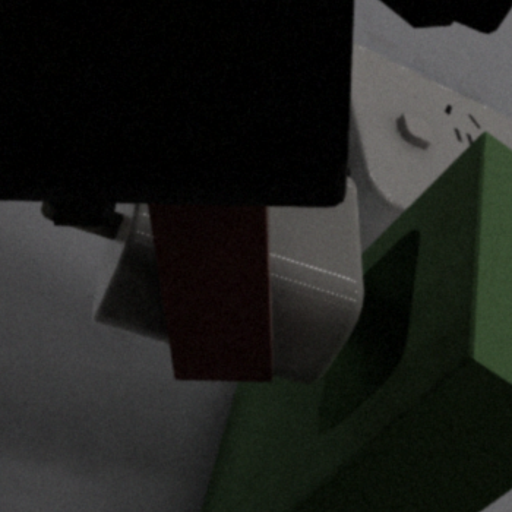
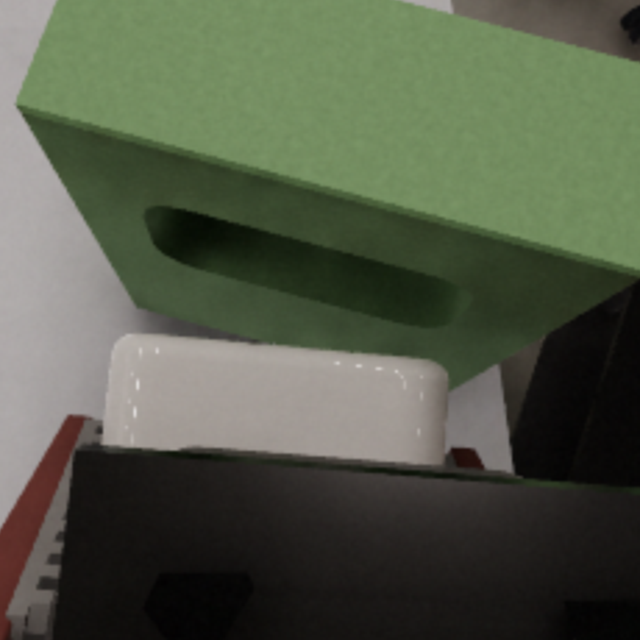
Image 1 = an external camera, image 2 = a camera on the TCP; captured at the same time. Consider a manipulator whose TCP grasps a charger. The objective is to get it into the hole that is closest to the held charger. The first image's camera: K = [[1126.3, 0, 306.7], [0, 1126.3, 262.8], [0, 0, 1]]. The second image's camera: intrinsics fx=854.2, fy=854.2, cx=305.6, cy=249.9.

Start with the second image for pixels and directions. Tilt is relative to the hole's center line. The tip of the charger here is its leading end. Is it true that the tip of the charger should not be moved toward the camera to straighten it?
Yes

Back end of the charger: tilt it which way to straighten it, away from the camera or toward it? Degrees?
Toward the camera, 11°

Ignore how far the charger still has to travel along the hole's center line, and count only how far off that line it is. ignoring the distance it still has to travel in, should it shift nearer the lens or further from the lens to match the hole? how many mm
further from the lens, 6 mm

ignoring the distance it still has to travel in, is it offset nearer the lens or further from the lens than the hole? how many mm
nearer the lens, 6 mm

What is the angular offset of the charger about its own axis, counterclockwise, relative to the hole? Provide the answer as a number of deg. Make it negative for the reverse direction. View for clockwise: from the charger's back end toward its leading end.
2

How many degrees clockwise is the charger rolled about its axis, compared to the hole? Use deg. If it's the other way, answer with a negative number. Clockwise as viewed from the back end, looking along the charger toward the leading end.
-2

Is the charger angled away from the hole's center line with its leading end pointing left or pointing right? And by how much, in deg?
10° left

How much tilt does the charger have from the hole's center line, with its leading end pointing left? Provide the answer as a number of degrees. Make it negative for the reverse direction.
10
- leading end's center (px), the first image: (337, 279)
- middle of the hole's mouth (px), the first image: (369, 327)
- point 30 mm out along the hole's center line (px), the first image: (258, 256)
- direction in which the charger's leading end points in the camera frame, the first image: [0.92, 0.30, 0.27]
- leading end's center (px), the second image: (284, 346)
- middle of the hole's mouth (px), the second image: (303, 272)
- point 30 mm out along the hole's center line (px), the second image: (252, 459)
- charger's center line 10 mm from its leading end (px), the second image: (277, 414)
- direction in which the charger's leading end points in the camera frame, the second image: [0.09, -0.99, 0.11]
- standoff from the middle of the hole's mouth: 13 mm
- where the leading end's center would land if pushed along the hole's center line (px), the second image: (306, 262)
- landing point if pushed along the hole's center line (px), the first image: (386, 312)
